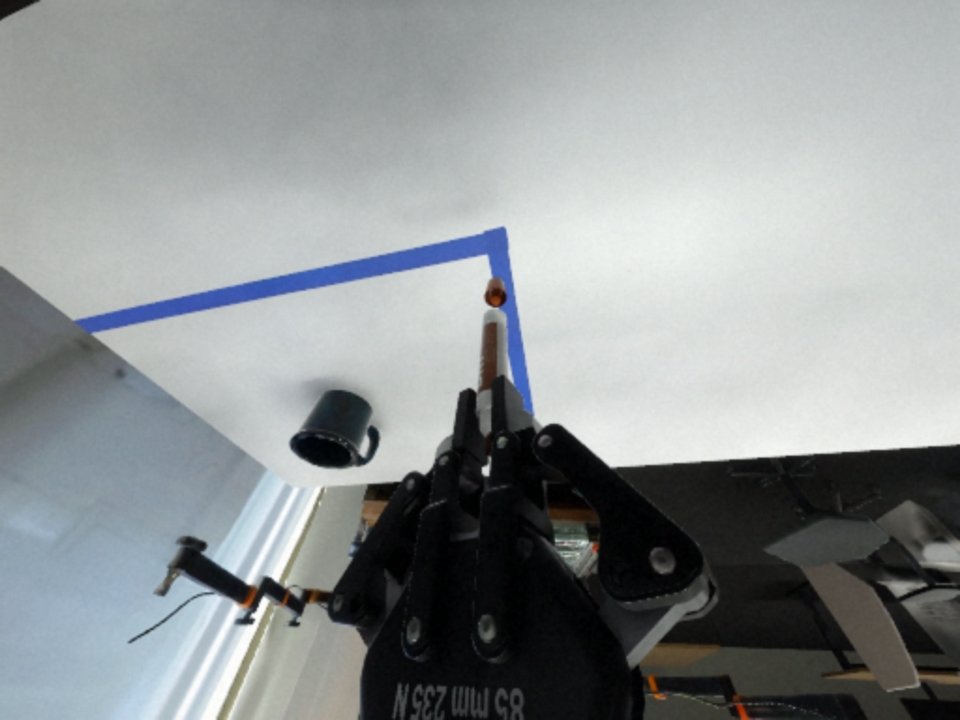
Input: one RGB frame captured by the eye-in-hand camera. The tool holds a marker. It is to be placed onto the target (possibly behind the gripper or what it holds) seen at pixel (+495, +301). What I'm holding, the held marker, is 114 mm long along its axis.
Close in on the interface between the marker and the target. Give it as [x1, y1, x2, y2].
[420, 220, 610, 410]
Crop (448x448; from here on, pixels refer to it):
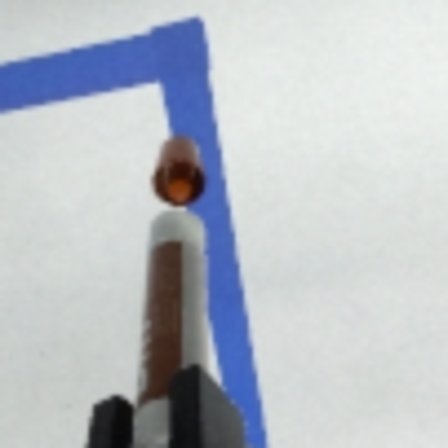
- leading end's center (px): (177, 232)
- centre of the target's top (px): (178, 191)
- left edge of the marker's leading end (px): (149, 231)
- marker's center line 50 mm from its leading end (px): (173, 335)
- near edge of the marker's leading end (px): (177, 208)
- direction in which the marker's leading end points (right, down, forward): [0.05, -0.65, 0.76]
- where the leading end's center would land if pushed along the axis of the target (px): (178, 186)
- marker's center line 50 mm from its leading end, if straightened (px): (174, 337)
